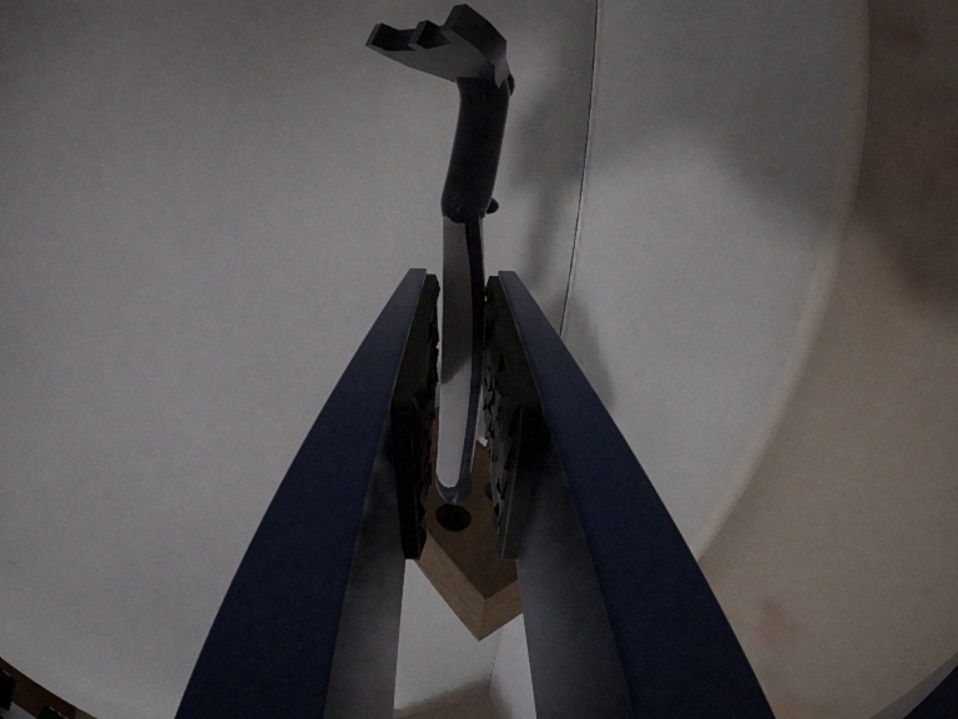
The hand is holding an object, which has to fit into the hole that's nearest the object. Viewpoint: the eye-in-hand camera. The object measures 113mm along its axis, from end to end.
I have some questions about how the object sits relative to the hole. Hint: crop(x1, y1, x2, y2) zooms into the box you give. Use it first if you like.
crop(340, 390, 520, 570)
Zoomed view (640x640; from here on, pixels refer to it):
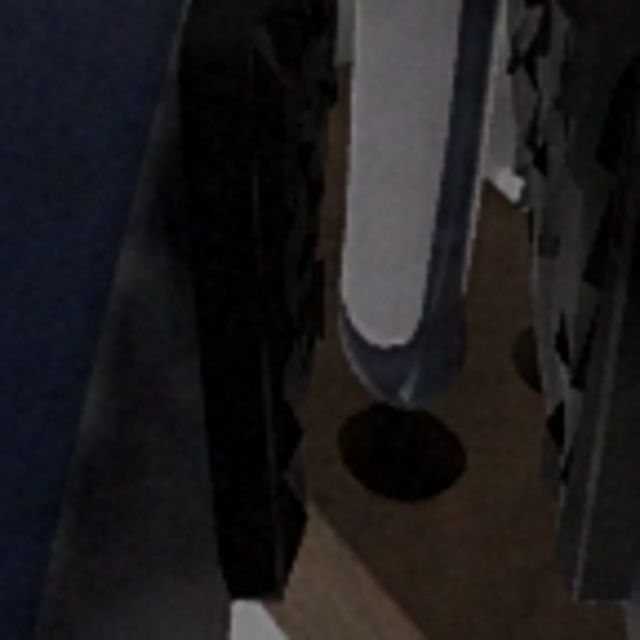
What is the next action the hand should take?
Swing the object's rear end 8 deg away from the camera, pivoting on its leading end. Then push it straight in.
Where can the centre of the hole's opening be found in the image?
[401, 450]
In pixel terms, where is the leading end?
[402, 369]
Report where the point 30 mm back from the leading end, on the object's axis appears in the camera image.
[411, 119]
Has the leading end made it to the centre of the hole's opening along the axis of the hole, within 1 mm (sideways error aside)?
No
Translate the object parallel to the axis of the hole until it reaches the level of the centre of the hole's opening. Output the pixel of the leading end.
[401, 450]
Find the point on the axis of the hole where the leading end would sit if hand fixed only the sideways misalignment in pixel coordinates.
[402, 369]
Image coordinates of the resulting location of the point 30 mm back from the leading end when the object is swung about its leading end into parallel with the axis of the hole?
[409, 80]
